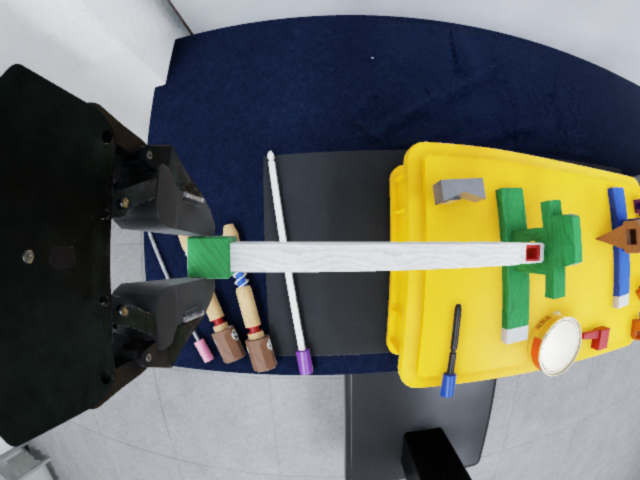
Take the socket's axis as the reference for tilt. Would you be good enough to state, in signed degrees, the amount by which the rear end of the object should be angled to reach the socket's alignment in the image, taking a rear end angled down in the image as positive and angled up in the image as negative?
+4°
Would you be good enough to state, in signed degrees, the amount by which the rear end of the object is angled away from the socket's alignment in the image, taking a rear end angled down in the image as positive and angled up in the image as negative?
-4°
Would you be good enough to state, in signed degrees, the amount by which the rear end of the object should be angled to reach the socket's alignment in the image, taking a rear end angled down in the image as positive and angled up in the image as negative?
+4°
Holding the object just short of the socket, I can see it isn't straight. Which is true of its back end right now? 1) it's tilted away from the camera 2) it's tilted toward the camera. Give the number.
2
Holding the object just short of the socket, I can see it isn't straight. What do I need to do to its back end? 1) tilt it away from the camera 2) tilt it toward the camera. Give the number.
1
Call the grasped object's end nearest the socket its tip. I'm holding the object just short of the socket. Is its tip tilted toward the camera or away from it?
Away from the camera.
